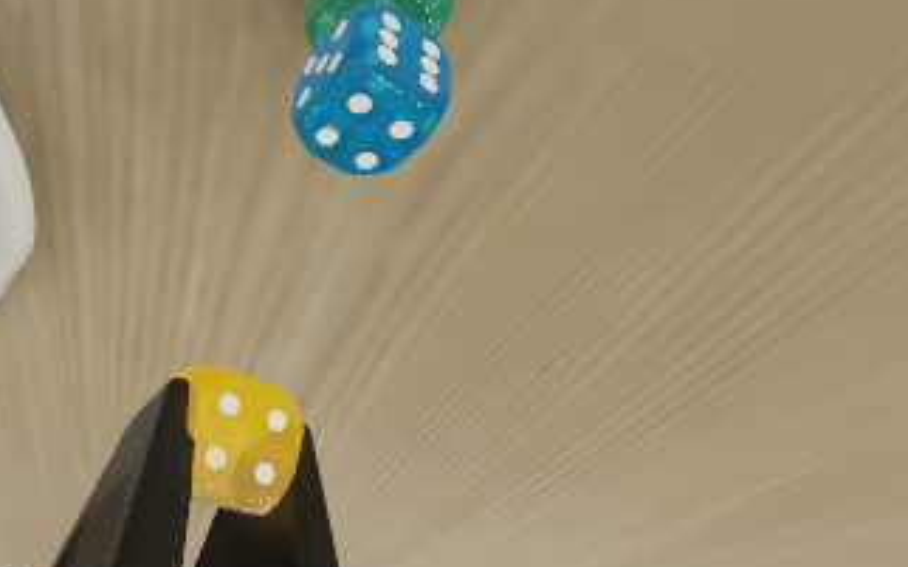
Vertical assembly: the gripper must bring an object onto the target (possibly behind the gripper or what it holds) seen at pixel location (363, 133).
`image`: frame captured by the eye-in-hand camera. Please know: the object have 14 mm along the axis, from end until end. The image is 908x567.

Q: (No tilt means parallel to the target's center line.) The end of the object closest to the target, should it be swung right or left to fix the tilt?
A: It should be swung left.
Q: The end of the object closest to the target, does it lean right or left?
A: It leans right.
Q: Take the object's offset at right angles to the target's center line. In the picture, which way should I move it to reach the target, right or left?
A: right
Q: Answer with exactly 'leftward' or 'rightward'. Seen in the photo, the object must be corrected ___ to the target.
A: rightward
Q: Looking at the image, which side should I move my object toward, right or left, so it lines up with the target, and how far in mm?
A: Right, 9.5 mm
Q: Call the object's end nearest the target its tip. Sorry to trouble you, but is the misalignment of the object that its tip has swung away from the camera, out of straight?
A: No
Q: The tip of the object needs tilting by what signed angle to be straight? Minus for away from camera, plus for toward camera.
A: -15°
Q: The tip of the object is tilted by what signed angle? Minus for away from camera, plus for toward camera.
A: +15°
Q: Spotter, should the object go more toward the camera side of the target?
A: Yes
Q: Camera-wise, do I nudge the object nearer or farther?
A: nearer
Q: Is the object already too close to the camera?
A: No
